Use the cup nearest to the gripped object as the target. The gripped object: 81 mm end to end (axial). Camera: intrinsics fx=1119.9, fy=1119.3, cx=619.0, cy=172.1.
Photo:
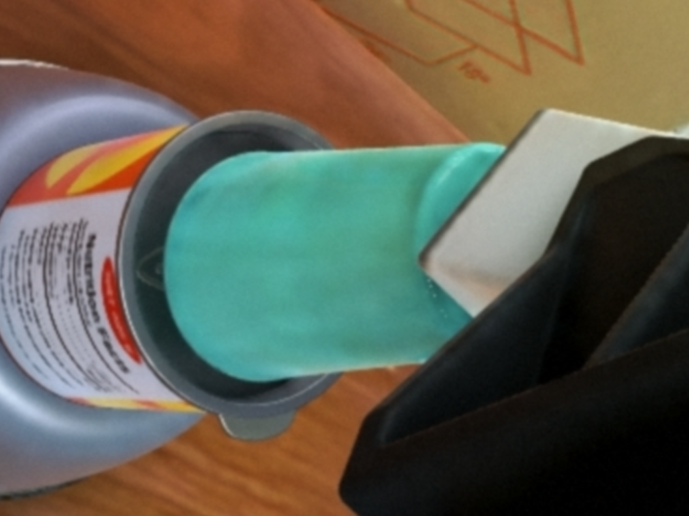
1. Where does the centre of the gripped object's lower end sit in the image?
(542, 245)
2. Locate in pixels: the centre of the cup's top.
(499, 247)
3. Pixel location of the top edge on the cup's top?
(492, 142)
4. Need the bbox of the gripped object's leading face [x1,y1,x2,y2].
[410, 102, 656, 384]
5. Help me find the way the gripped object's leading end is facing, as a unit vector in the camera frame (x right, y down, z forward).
[-0.57, -0.08, 0.82]
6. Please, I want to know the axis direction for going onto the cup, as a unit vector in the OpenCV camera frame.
[-0.81, 0.09, 0.58]
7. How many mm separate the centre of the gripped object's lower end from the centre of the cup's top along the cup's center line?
10.0 mm
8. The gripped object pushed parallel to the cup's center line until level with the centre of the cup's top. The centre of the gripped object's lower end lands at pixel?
(499, 248)
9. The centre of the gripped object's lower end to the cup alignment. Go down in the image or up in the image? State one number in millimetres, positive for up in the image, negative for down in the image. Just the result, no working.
0.1
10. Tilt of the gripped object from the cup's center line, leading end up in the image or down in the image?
Up
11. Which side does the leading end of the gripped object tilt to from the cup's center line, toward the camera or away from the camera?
Away
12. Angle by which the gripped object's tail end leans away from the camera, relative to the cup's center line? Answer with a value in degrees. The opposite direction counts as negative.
-19
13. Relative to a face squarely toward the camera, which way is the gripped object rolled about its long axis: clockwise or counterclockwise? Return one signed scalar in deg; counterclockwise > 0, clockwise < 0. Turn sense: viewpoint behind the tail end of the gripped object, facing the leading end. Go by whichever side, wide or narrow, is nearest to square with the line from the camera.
-27
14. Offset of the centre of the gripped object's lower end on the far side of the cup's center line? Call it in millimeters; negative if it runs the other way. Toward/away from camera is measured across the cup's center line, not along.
0.0
